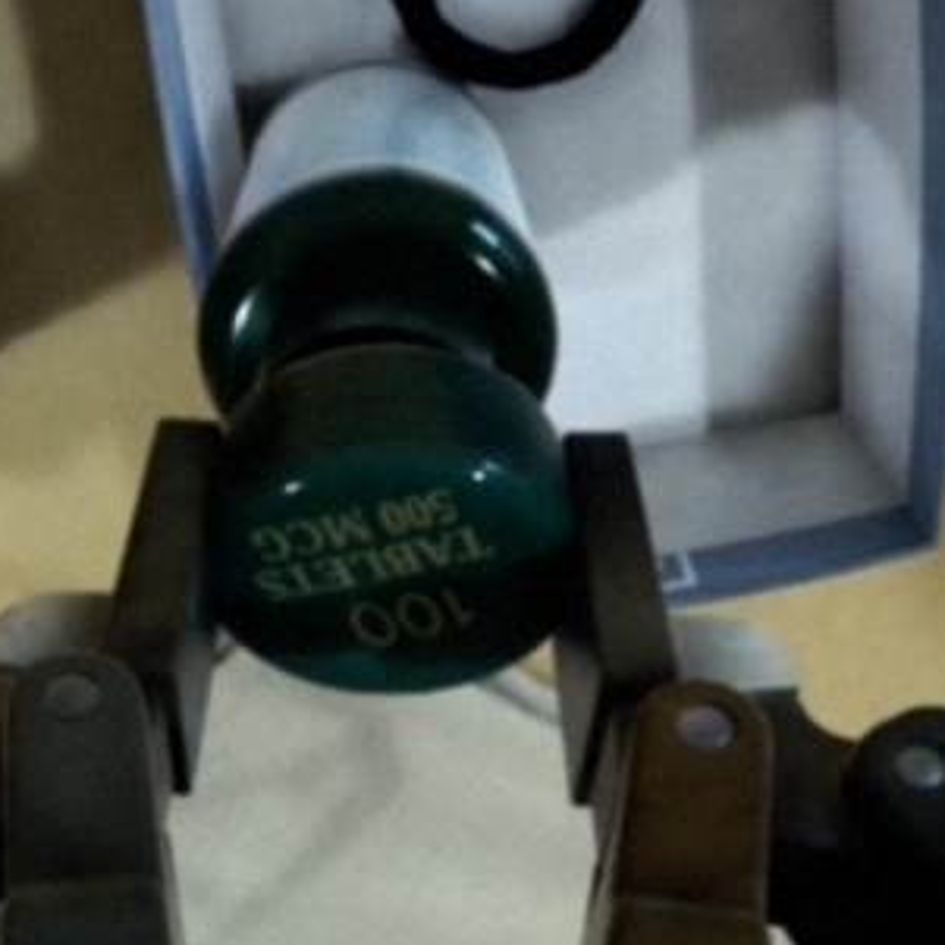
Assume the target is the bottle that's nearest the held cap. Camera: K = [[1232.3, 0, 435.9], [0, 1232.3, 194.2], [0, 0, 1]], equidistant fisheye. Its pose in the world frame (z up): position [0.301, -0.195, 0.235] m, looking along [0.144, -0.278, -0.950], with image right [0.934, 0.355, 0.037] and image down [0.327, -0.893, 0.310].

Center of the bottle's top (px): (376, 442)
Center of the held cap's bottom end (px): (390, 475)
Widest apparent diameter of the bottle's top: 259 px
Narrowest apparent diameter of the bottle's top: 223 px
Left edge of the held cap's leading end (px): (217, 472)
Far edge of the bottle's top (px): (376, 550)
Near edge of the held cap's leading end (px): (391, 340)
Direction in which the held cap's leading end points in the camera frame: [-0.03, -0.53, 0.85]
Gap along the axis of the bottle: 8.2 mm
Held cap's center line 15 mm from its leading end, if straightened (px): (391, 550)
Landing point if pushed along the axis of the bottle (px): (390, 440)
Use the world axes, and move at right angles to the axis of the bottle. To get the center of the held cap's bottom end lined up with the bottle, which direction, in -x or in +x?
-x
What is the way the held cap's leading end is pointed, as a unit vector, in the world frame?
[-0.08, 0.23, -0.97]
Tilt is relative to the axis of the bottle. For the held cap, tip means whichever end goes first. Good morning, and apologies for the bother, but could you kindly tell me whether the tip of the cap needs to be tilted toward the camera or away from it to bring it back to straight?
Away
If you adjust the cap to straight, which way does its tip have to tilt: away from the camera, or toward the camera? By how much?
Away from the camera, 14 degrees
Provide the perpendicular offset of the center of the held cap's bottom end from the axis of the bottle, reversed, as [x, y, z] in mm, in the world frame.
[-1.5, -0.9, 0.0]
